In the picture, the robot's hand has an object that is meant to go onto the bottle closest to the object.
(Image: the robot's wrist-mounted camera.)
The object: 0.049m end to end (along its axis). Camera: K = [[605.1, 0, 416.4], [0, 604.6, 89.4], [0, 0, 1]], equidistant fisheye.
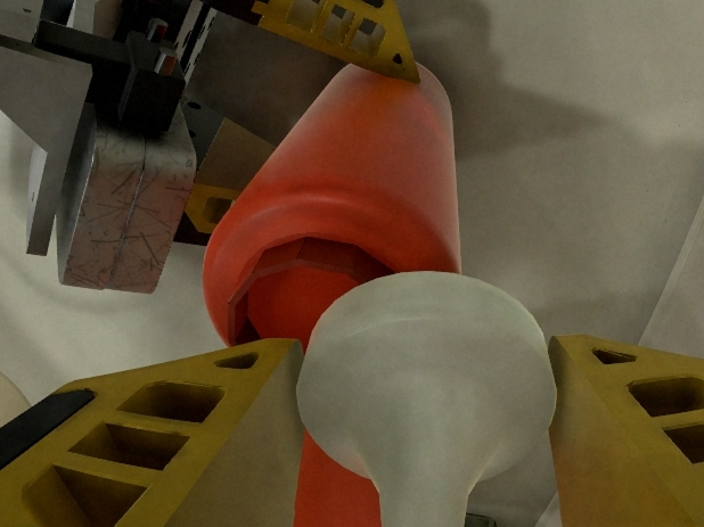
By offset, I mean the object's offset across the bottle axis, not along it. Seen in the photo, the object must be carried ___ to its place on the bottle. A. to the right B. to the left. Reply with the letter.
B
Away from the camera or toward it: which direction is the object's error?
Toward the camera.
